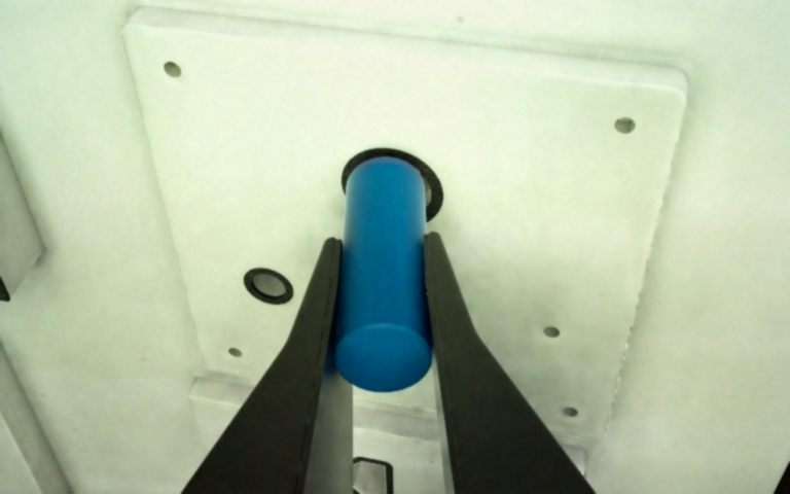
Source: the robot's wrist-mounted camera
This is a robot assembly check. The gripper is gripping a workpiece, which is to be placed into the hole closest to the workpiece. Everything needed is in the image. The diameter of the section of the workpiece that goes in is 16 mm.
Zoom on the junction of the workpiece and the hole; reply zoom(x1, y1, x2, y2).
zoom(170, 40, 620, 490)
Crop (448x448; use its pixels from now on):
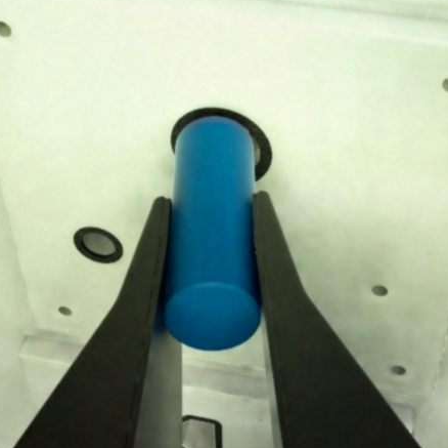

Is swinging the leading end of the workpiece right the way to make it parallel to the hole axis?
Yes

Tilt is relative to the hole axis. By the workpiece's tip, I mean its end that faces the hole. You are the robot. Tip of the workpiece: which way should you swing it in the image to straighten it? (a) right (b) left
a

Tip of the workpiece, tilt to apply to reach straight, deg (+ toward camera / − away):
9°

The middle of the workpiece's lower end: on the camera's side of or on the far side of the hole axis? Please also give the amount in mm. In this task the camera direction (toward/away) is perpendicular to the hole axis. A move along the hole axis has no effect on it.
6.0 mm to the camera's side

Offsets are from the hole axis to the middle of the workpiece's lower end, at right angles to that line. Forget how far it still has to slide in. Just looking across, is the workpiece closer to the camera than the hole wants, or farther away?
closer

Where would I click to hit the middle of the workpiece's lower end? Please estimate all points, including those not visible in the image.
[214, 147]

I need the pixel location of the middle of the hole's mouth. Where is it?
[220, 149]

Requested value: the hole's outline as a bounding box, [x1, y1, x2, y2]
[182, 117, 260, 179]

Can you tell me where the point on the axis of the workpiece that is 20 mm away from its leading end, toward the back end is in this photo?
[214, 208]

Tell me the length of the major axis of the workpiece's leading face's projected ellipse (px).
78

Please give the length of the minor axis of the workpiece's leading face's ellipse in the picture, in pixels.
64

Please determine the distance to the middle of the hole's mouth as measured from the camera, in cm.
20.3 cm

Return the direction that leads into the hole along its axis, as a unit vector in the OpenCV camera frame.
[0.23, -0.69, 0.69]

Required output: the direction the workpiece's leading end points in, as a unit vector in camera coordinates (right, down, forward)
[0.00, -0.63, 0.78]

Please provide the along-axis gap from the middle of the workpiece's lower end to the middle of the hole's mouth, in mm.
6.7

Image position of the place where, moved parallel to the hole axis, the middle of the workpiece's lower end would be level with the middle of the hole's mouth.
[221, 127]
